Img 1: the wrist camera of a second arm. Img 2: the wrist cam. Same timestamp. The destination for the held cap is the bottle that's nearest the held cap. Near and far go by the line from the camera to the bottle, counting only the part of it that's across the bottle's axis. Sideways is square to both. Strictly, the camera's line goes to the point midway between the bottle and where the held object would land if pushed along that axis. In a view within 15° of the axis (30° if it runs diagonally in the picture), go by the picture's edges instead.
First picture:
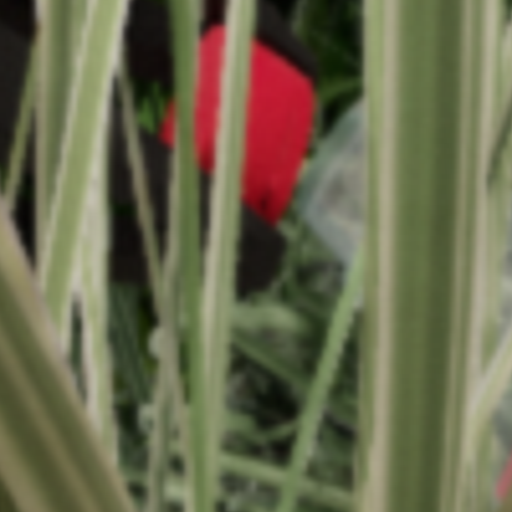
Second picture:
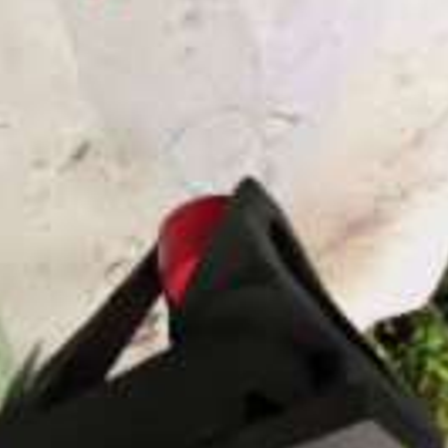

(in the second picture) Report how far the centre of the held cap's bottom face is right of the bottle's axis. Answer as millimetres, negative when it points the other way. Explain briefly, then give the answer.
Leading end at (212, 232), bottle at (235, 186)
Gap along the axis ≈ 10.0 mm
Pushed straight on, it lands at (200, 207)
Its miss has a component of 40.7 px left
Scale that way ≈ 3.44 px/mm
Offset = 40.7 / 3.44 = 11.8 mm
Answer: -11.8

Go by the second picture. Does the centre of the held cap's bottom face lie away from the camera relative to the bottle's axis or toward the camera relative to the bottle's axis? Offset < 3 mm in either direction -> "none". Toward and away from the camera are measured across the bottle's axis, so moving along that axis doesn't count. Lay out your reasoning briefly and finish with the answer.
The second picture: leading end at (212, 232), bottle at (235, 186)
The first picture: leading end at (271, 172), bottle at (340, 155)
Let g be the gap along the axis, d the offset away from the second picture's camera, and s the offset to the right in the second picture
s ≈ -11.8 mm
In the second picture it looks 8.3 mm out along the axis: 0.78 g + 0.62 d + 0.02 s = 8.3
In the first picture it looks 8.1 mm out along the axis: 0.95 g - 0.29 d + 0.09 s = 8.1
Solving: g = 10.0 mm, d = 1.2 mm
Answer: none
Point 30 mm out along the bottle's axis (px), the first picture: (222, 21)
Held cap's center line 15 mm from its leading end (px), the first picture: (202, 124)
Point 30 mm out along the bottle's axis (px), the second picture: (277, 264)
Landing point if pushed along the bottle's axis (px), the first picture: (309, 215)
